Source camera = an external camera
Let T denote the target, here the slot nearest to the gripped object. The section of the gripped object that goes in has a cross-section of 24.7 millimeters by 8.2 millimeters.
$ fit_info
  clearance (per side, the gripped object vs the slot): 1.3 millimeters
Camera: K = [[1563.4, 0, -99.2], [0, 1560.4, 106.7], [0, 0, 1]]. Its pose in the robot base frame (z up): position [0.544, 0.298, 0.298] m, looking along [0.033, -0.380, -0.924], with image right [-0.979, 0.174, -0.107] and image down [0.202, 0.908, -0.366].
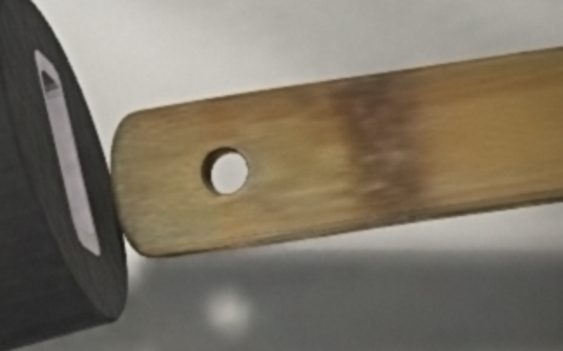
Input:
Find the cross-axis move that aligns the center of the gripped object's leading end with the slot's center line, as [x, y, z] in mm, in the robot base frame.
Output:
[3.8, -4.5, 12.2]
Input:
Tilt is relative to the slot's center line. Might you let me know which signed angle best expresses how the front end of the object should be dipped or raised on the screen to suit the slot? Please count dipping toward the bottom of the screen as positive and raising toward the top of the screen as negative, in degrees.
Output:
+8°
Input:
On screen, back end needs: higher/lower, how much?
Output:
Higher, 8°
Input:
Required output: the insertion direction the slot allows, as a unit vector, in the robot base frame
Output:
[0.95, 0.00, -0.30]
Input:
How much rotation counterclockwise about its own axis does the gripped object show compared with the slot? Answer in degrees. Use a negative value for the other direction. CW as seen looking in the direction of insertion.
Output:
+10
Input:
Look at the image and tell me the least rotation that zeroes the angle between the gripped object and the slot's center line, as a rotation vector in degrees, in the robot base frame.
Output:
[3, 0, 8]
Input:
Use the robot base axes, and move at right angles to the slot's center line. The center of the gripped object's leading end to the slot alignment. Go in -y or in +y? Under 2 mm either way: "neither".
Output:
-y
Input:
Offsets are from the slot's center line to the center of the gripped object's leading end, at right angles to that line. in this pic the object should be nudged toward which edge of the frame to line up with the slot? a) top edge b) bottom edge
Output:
a
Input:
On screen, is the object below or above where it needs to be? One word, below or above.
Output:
below
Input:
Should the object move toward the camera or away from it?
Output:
toward
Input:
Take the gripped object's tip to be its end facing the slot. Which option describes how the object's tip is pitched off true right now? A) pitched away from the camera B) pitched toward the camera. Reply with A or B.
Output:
A
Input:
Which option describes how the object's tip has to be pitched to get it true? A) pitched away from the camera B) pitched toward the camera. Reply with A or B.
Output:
B
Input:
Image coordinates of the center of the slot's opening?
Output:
[67, 151]
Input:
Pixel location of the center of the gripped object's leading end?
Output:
[114, 190]
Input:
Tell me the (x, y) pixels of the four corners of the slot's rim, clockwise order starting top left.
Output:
[39, 65], [59, 85], [95, 237], [75, 222]
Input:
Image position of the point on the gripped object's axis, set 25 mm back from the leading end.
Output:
[264, 168]
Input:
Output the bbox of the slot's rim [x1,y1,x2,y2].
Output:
[39, 65, 95, 237]
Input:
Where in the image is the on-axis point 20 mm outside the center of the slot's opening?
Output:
[185, 114]
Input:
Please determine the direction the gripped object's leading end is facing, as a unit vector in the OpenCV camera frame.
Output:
[-0.92, 0.16, 0.36]
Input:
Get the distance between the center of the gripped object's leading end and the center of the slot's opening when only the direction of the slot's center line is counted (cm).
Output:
0.3 cm
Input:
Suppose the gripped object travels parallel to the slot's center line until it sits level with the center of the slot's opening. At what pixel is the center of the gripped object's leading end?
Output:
[96, 196]
